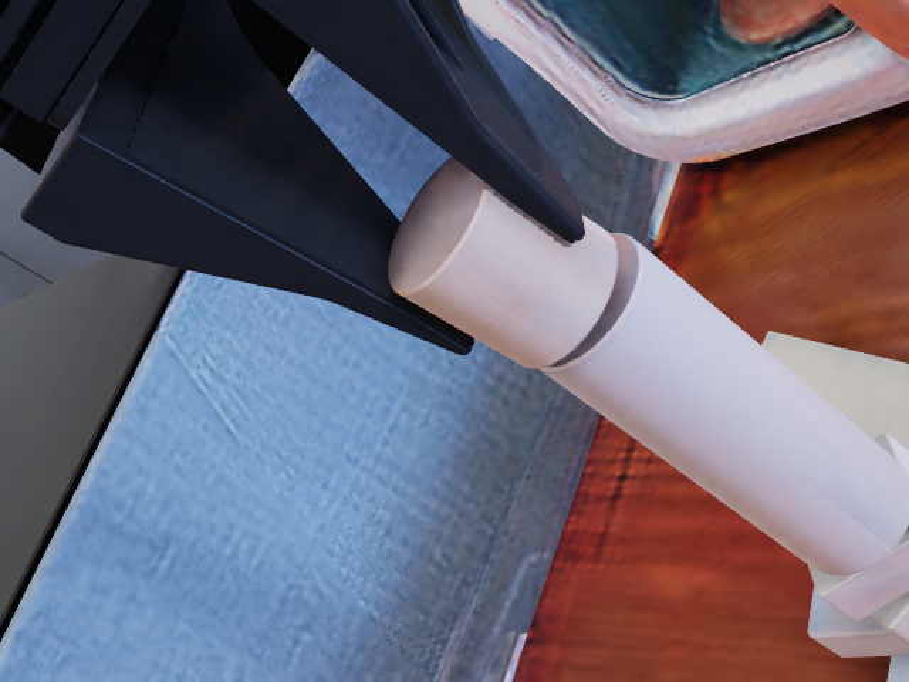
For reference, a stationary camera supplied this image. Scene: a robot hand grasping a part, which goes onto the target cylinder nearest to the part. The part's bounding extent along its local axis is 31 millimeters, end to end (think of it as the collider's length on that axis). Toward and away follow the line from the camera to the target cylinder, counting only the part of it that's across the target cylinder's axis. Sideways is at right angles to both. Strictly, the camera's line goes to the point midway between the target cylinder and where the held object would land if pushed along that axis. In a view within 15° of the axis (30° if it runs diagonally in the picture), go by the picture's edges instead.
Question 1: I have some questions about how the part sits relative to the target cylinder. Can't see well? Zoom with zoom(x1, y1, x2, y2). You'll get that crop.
zoom(370, 160, 720, 510)
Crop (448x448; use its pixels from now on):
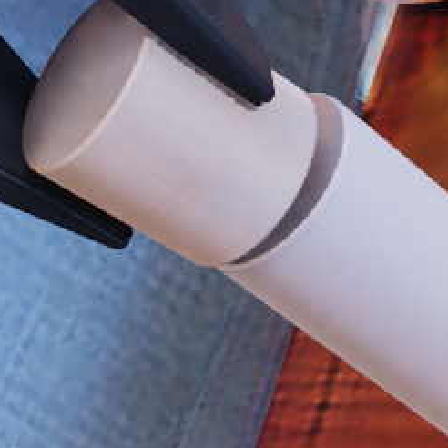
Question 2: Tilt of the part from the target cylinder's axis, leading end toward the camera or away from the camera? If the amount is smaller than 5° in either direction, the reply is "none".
none
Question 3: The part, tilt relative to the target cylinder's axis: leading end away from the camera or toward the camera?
toward
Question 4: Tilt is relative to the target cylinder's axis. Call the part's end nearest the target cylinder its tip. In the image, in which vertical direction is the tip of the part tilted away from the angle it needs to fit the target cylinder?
Up
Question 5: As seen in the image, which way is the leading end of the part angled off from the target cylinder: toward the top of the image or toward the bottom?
top
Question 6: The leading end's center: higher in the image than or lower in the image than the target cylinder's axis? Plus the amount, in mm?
lower, 1.6 mm
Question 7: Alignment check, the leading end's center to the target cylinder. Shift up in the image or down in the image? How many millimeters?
up, 1.6 mm
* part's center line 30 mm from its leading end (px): (85, 78)
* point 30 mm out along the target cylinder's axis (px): (118, 64)
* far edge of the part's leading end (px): (212, 149)
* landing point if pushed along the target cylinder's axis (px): (263, 188)
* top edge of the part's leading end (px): (305, 91)
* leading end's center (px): (249, 177)
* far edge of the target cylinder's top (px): (226, 146)
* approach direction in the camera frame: [0.73, 0.50, 0.47]
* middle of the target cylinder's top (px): (267, 177)
